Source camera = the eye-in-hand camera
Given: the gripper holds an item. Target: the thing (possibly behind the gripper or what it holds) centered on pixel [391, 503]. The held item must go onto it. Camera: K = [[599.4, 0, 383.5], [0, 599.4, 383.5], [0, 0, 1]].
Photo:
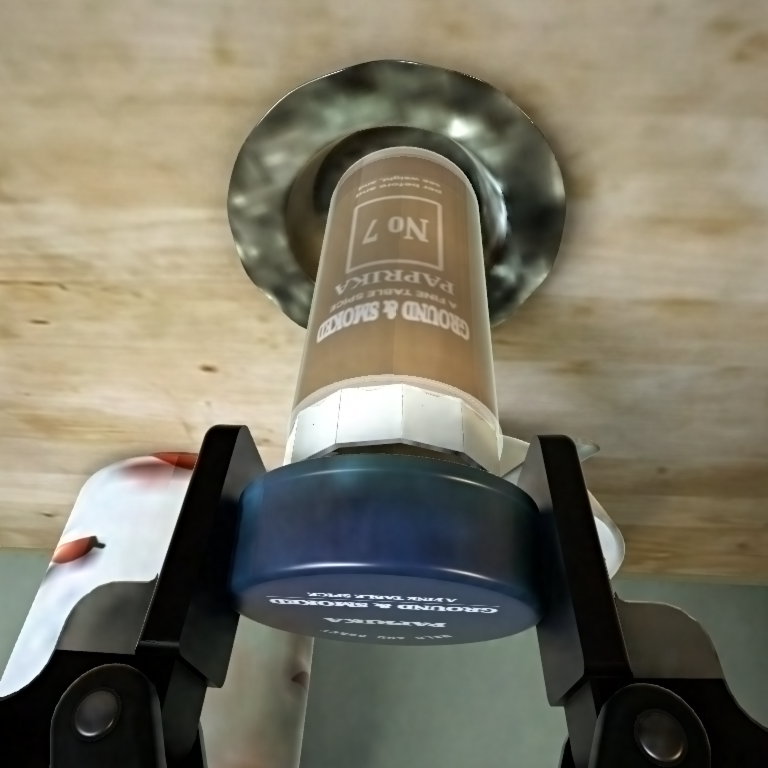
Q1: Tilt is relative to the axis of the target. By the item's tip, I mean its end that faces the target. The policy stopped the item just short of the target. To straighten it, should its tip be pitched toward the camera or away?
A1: Its tip should be pitched away from the camera.
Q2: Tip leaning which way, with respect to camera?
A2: Toward the camera.
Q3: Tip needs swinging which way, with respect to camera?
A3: Away from the camera.
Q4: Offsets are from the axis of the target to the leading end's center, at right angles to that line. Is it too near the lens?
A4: Yes
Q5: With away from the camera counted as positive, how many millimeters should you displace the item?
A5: 12.7 mm
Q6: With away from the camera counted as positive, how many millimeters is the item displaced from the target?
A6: -12.7 mm
